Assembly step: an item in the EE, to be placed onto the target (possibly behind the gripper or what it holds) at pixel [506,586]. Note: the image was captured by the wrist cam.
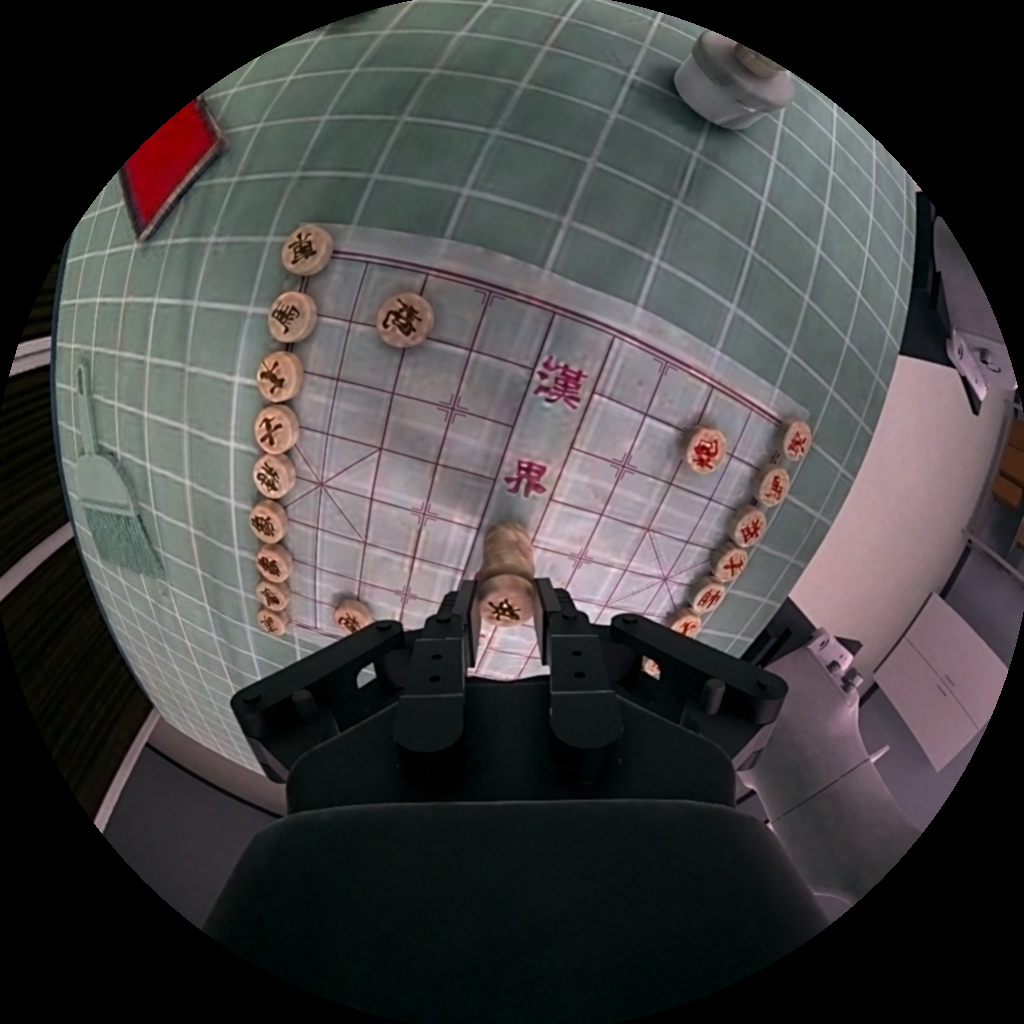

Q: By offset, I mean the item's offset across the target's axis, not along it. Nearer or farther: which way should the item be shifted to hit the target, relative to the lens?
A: Nearer
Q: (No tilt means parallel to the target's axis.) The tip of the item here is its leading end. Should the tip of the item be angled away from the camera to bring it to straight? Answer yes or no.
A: yes
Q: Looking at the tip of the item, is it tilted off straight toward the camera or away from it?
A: Toward
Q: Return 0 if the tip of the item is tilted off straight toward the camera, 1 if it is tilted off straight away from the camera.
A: 0
